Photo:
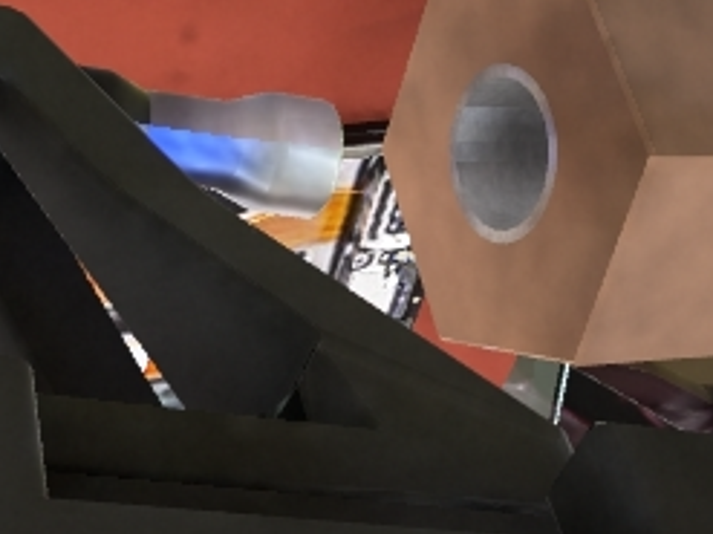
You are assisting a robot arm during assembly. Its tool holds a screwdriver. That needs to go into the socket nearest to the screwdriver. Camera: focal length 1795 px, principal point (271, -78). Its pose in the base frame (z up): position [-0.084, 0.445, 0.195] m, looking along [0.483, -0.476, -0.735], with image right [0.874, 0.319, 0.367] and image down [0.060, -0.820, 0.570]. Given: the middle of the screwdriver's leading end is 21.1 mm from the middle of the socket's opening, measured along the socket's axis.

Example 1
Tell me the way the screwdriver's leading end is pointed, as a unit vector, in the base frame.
[0.98, -0.02, 0.18]

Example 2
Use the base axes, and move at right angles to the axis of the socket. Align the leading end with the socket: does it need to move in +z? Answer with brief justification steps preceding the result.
Move down in the image ≈ -0.6 mm, along [0.00, -0.75, 0.66]
Move away from the camera ≈ -2.2 mm, along [0.00, -0.66, -0.75]
z: -0.6 × 0.66 + -2.2 × -0.75 = 1.3 mm
=> Yes

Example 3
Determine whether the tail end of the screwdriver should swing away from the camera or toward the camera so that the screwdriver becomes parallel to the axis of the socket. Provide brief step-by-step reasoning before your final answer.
If it were straight, the screwdriver would be seen about 59° from end-on
It's seen about 67° from end-on
Its tail end leans 67 - 59 = 8° away from the camera, so its leading end points toward the camera
=> Toward

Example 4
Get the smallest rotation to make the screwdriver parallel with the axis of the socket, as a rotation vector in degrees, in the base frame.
[0, 11, 1]

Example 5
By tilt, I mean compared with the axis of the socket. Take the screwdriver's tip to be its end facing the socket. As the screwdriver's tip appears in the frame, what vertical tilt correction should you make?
Tip tilted up

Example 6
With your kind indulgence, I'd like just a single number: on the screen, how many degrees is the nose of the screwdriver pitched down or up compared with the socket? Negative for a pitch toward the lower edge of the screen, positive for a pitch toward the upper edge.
-8°

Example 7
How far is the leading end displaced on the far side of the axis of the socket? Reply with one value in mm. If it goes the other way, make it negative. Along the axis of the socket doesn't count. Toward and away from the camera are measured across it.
2.2

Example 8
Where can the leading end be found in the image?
(318, 159)

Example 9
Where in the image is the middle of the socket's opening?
(500, 152)

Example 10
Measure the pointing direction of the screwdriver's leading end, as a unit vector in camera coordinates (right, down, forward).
[0.92, 0.18, 0.35]

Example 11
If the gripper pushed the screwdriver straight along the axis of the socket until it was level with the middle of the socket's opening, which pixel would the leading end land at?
(488, 158)

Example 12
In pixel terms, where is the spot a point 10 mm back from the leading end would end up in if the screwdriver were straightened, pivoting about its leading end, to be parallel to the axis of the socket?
(231, 159)
